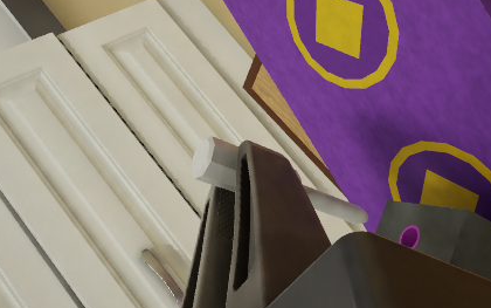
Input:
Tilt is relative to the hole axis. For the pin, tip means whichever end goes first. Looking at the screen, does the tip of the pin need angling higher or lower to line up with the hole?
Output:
Lower

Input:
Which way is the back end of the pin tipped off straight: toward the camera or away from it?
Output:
The back end is tipped toward the camera.

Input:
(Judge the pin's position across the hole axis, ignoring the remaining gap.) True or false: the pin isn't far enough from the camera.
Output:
False

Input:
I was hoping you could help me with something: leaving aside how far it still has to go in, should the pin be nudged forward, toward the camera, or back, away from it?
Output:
forward

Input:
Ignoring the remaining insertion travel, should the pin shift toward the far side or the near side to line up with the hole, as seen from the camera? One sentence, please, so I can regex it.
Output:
It should shift toward the near side.
